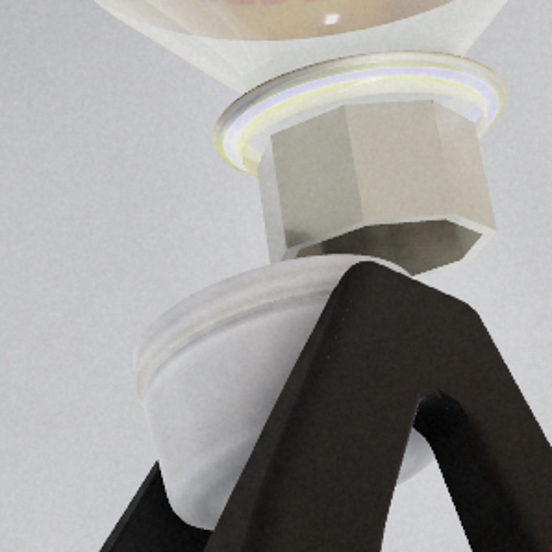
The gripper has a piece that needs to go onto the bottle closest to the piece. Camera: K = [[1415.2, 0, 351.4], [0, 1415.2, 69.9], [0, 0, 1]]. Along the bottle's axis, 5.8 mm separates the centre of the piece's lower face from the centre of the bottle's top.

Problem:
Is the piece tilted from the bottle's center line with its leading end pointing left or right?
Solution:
Left

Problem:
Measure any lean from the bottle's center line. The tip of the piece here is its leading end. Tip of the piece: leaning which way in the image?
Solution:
Left

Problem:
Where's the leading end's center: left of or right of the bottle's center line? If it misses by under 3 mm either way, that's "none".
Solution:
Left

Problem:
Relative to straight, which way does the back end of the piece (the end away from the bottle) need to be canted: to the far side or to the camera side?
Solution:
Far side

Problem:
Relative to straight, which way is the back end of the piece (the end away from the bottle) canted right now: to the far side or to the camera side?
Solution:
Camera side
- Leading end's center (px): (277, 329)
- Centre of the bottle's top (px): (383, 255)
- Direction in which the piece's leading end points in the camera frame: [-0.27, -0.79, 0.54]
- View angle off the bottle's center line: 73°
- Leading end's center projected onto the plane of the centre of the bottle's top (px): (269, 275)
